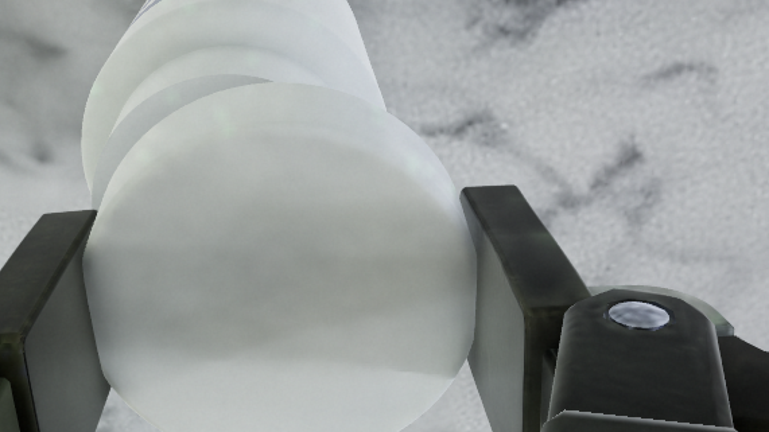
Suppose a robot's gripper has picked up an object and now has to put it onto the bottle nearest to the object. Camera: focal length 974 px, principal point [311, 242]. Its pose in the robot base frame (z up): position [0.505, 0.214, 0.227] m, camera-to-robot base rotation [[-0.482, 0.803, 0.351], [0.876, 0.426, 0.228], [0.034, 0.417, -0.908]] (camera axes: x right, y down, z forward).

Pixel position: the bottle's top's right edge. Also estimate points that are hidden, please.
[369, 215]
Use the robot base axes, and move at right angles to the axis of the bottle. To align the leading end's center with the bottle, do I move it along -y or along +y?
-y
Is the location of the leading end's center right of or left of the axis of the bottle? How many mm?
Right, 7 mm
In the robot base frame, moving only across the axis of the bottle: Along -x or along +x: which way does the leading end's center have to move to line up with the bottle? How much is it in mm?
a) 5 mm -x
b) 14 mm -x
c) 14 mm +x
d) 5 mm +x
d
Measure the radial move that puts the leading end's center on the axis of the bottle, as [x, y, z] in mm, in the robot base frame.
[5.2, -5.5, 0.0]
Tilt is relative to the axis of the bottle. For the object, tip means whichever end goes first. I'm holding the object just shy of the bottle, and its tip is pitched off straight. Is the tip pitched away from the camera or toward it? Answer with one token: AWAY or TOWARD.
TOWARD
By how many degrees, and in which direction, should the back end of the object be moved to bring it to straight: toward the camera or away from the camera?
4°, toward the camera
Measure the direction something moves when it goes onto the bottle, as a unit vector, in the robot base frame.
[0.00, 0.00, -1.00]
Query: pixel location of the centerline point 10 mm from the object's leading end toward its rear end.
[281, 298]
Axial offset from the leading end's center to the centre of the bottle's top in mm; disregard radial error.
20 mm
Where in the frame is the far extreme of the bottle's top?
[227, 330]
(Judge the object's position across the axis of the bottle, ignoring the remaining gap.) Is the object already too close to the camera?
Yes
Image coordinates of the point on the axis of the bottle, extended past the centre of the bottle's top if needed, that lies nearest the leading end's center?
[225, 270]
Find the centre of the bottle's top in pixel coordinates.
[231, 209]
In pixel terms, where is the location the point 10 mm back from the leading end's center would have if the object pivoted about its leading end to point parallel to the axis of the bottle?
[282, 293]
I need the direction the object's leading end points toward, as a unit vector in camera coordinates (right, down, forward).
[-0.02, -0.48, 0.88]
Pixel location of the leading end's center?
[282, 256]
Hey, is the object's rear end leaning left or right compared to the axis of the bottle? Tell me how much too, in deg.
0°
